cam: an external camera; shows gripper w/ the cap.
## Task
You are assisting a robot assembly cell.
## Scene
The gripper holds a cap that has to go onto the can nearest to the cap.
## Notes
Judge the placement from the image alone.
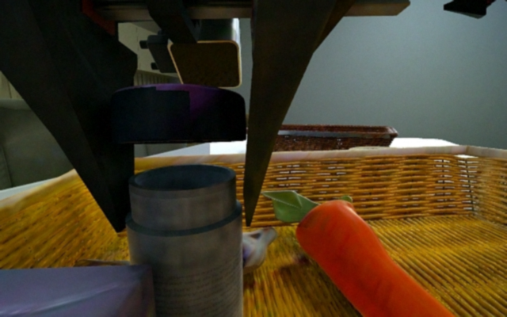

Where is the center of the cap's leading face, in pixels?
(184, 142)
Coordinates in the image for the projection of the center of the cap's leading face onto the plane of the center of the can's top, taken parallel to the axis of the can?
(185, 172)
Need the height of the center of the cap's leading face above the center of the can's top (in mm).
12
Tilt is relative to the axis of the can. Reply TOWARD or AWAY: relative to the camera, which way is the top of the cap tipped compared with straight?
AWAY
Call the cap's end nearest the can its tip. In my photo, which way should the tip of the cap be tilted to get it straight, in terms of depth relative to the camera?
Away from the camera
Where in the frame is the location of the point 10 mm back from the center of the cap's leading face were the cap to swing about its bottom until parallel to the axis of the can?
(182, 116)
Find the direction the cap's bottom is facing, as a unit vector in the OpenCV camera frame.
[0.03, 1.00, 0.05]
